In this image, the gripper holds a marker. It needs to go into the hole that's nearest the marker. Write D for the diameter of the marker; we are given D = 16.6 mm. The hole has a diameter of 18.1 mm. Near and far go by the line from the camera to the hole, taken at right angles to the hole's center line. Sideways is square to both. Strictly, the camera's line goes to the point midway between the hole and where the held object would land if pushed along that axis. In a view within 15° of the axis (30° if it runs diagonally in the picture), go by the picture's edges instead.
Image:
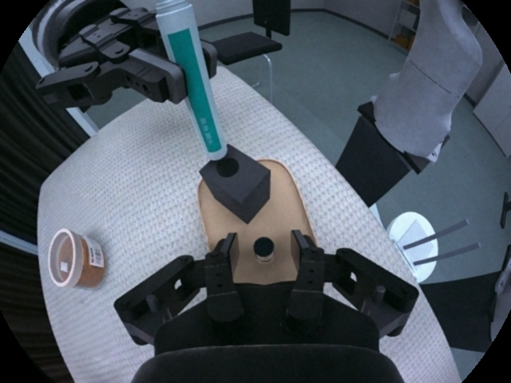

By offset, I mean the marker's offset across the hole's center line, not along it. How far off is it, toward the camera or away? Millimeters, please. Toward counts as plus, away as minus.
-8.5 mm
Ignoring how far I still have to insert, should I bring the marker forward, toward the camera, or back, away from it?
I should bring it forward.
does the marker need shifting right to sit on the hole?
yes
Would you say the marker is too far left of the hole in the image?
Yes
